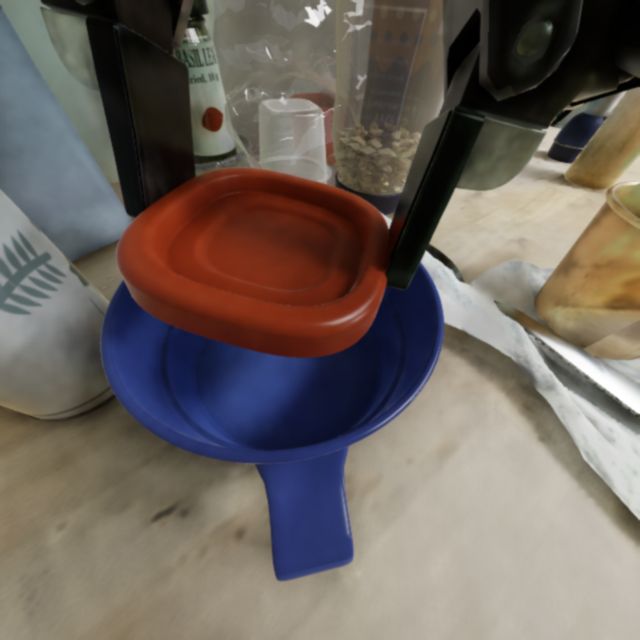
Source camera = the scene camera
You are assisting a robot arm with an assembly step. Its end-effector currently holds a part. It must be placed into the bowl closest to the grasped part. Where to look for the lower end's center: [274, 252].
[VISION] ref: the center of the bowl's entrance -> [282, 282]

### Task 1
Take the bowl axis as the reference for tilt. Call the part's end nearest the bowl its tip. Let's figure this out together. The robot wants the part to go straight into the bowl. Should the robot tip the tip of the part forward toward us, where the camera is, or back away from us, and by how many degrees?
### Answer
Forward toward us, 2 degrees.

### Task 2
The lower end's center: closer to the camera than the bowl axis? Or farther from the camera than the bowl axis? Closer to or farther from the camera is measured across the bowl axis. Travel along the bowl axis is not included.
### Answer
farther

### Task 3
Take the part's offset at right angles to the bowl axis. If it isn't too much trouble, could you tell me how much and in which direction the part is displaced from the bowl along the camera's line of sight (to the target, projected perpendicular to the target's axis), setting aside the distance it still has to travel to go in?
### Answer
1.4 mm away from the camera

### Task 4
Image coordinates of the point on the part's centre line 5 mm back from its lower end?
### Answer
[274, 238]

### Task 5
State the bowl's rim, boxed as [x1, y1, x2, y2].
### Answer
[112, 208, 437, 449]

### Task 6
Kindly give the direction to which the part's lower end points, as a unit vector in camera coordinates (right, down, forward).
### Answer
[-0.14, 0.60, 0.79]

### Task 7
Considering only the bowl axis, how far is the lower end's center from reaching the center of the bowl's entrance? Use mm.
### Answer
11.3 mm

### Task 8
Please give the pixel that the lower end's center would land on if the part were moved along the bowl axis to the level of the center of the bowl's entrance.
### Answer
[278, 280]
